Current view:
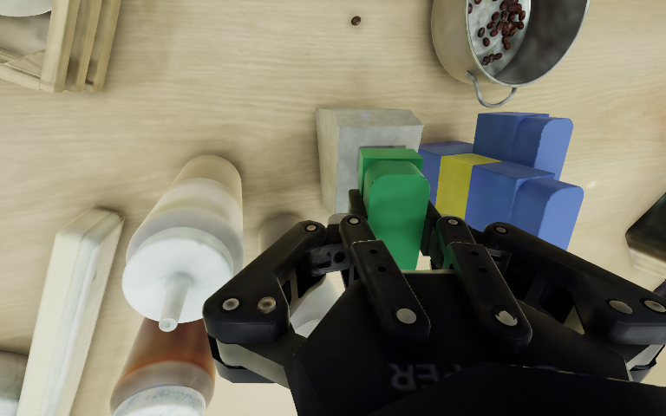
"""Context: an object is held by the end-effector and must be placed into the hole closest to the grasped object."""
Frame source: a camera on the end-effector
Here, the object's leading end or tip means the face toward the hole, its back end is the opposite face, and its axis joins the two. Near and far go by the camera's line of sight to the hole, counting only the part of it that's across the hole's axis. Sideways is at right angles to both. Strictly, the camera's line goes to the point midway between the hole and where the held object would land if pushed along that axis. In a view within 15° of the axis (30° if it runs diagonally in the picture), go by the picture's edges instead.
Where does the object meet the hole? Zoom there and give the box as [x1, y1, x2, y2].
[240, 70, 460, 290]
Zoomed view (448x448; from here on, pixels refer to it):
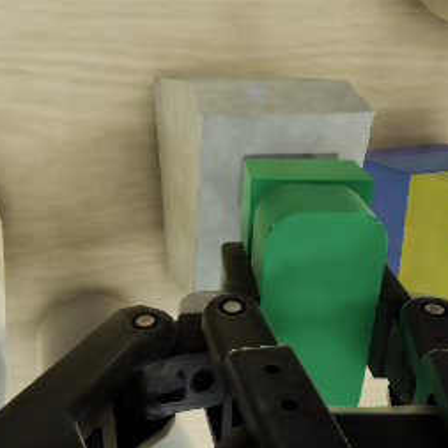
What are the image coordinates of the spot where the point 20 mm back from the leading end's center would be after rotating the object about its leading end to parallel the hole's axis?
(307, 304)
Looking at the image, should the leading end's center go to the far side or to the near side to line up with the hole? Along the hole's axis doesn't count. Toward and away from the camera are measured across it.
Far side
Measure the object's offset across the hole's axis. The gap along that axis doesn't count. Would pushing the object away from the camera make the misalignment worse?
No
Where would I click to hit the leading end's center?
(290, 261)
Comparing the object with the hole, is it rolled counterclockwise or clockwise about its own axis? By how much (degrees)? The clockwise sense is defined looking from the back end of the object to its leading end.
0 deg
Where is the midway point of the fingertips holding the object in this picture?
(294, 271)
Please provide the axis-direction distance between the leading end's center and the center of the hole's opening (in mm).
34.5 mm
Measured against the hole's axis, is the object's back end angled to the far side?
No
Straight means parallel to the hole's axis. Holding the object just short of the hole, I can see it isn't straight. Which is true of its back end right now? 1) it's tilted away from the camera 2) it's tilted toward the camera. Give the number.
2
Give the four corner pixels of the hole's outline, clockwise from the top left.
(241, 154), (339, 152), (308, 300), (227, 304)
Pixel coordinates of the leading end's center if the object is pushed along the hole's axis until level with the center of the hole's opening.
(266, 202)
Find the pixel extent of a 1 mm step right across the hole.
2.8
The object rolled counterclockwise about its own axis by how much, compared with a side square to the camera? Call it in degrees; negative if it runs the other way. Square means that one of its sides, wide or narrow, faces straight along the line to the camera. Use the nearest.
-23
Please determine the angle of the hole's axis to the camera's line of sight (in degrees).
37 deg
